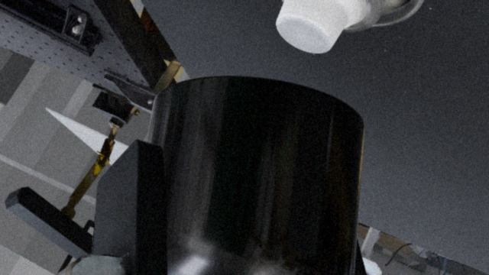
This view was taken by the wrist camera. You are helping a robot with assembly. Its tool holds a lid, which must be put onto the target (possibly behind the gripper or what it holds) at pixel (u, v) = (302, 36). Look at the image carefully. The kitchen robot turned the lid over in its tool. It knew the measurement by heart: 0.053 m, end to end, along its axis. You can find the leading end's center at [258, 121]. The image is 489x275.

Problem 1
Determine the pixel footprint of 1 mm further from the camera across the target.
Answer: 1.8
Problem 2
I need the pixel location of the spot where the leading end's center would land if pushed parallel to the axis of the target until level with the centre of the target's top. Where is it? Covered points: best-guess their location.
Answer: [301, 35]
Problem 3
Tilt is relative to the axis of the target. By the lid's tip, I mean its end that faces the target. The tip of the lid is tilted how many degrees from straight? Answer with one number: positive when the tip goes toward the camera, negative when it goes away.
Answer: -3°
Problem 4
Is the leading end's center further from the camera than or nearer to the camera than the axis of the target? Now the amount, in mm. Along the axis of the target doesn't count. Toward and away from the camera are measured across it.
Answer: 0.2 mm nearer
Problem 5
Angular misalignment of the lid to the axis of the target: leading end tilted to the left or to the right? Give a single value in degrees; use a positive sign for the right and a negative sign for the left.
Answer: -19
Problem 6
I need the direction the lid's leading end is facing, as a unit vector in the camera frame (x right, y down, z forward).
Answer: [0.12, -0.94, 0.32]
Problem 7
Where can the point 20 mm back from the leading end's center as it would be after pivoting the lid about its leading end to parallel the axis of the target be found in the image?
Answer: [222, 190]
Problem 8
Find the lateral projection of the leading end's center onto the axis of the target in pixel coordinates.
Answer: [259, 121]
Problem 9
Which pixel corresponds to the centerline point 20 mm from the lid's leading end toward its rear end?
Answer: [248, 198]
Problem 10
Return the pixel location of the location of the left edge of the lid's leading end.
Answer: [153, 103]
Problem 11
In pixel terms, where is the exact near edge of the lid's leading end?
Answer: [277, 79]
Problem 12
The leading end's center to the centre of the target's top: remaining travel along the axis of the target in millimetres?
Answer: 26.8 mm
